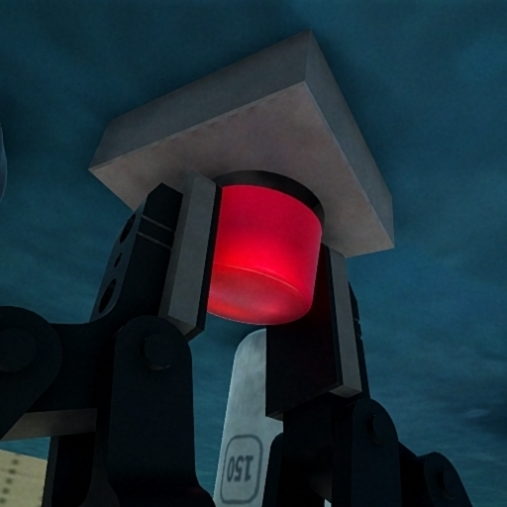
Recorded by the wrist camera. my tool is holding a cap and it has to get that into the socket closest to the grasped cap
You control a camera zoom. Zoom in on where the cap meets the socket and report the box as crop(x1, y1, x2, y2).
crop(110, 80, 390, 360)
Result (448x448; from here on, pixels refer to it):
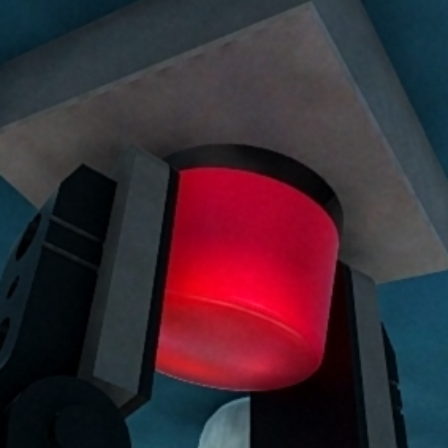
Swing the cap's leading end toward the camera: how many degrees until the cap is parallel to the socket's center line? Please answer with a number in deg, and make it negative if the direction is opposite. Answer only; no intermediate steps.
-5.5
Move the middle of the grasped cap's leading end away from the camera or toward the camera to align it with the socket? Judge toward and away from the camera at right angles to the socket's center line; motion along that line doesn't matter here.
away
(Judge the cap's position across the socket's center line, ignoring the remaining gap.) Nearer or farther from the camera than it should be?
nearer
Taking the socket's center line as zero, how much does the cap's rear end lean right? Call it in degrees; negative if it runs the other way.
-3.1
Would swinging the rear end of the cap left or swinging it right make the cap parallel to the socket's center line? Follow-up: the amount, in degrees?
right, 3.1 deg
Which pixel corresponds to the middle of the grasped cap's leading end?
[235, 232]
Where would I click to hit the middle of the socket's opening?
[237, 219]
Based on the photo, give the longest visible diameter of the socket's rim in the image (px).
211 px
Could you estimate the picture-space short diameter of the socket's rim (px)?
134 px
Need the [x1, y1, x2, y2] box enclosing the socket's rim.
[133, 143, 343, 279]
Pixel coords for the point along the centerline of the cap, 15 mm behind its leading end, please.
[216, 323]
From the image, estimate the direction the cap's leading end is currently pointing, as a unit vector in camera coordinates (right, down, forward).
[0.18, -0.86, 0.48]
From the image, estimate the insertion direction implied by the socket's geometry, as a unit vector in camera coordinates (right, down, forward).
[0.12, -0.81, 0.57]
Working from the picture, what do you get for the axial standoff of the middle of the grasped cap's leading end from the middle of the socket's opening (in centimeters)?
0.45 cm
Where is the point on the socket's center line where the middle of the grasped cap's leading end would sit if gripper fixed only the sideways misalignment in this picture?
[234, 242]
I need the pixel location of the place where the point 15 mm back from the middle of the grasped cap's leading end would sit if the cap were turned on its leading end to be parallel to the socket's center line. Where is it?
[222, 319]
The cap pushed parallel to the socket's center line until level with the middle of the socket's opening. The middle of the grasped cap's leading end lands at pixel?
[239, 209]
